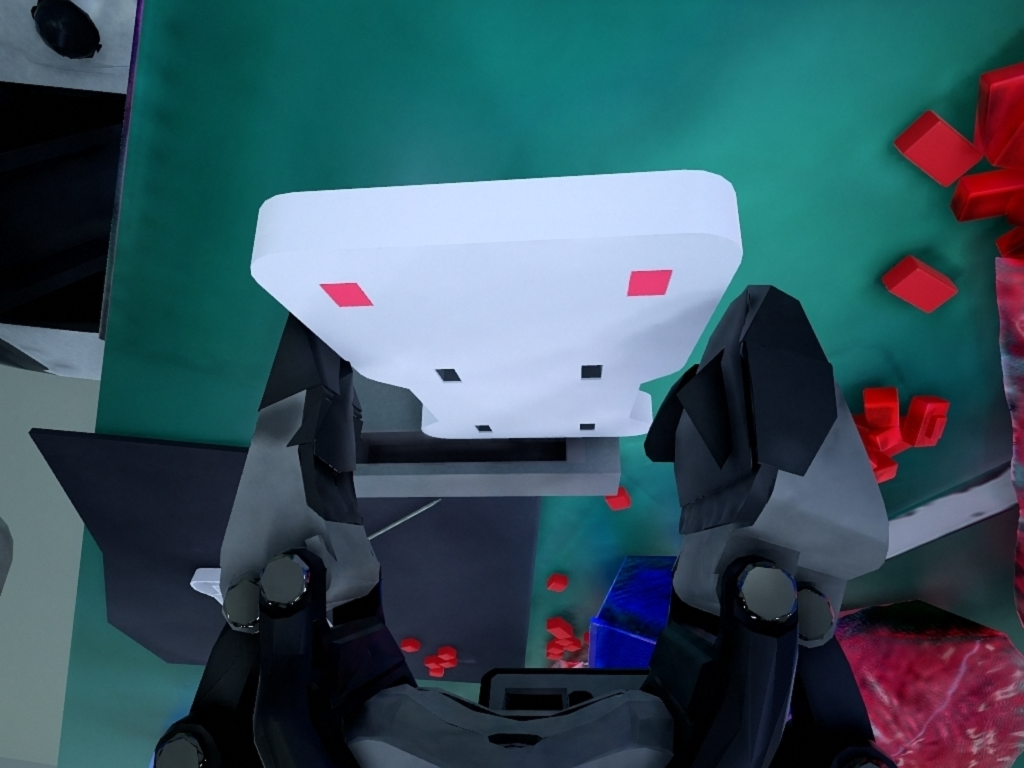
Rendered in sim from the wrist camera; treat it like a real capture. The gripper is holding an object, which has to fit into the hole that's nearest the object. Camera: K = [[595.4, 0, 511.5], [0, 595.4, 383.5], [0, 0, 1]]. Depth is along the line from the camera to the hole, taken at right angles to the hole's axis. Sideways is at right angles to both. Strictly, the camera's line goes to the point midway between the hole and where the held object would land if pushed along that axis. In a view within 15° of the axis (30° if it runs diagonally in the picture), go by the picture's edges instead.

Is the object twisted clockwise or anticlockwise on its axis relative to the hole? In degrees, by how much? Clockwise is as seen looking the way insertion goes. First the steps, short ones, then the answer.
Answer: Across its leading end, its midline runs from [442, 425] to [635, 422]
Matched to the hole, that would run from [442, 425] to [635, 422]
So it's rolled about 0°
Answer: 0°
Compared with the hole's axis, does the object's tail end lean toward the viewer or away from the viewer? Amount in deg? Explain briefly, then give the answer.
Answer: If it were straight, the object would be seen about 20° from end-on
It's seen about 14° from end-on
Its tail end leans 20 - 14 = 6° toward the viewer, so its leading end points away from the viewer
Answer: toward, 6°
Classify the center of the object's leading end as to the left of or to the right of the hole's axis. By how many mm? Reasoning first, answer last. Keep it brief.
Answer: Leading end at [537, 423], hole at [456, 446]
Gap along the axis ≈ 2.4 mm
Pushed straight in, it lands at [538, 426]
Its miss has a component of 82.3 px to the right
Scale that way ≈ 2.98 px/mm
Offset = 82.3 / 2.98 = 27.6 mm
Answer: right, 27.6 mm
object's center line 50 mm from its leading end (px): [525, 377]
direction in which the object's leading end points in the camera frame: [0.10, 0.29, 0.95]
